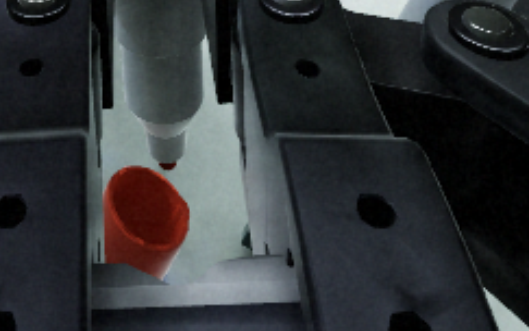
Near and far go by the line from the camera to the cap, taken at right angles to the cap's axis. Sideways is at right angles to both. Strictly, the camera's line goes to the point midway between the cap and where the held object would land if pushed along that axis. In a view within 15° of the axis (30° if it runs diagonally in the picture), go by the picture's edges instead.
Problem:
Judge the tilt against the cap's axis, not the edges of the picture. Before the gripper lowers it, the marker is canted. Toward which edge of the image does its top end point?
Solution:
Left

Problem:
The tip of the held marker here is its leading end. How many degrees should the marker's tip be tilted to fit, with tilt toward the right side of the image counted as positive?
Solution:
-23°
